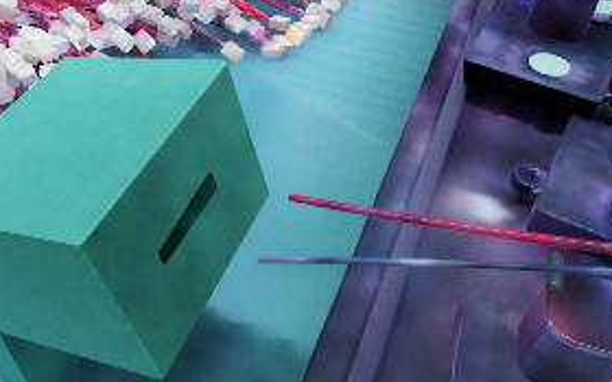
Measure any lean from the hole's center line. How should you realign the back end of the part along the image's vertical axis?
Tilt it down

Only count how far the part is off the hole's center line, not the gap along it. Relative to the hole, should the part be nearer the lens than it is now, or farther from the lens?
Nearer

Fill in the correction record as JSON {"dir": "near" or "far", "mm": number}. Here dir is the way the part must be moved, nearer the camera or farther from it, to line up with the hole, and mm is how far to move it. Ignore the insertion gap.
{"dir": "near", "mm": 6.9}

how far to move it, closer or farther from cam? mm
closer, 6.9 mm

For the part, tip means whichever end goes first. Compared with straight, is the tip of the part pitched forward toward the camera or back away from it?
The tip is pitched back away from the camera.

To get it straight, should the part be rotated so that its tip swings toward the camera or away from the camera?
Toward the camera

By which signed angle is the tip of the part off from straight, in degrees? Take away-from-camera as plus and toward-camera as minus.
+2°
